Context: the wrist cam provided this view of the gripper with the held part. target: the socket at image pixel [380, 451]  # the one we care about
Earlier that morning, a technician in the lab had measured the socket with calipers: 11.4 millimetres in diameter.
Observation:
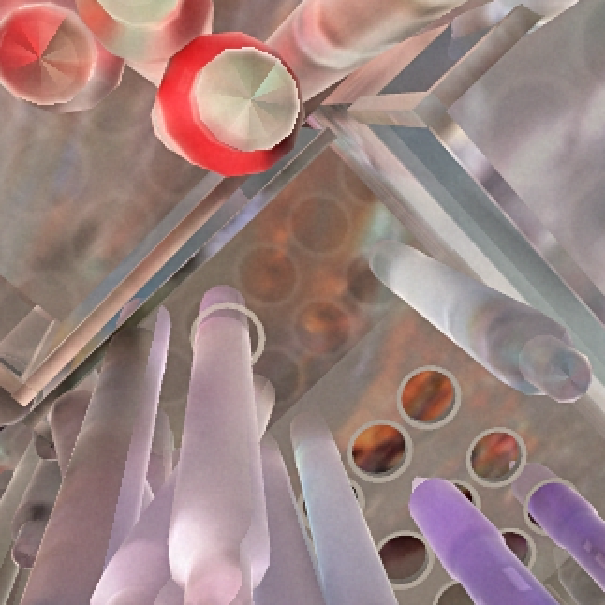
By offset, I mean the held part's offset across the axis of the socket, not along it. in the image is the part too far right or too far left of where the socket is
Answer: too far right

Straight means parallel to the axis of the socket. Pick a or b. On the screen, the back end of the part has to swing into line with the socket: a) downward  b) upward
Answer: a

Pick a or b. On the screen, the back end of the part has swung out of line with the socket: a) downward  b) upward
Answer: b

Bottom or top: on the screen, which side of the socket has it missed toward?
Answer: bottom

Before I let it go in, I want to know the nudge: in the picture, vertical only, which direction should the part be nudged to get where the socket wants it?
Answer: Up
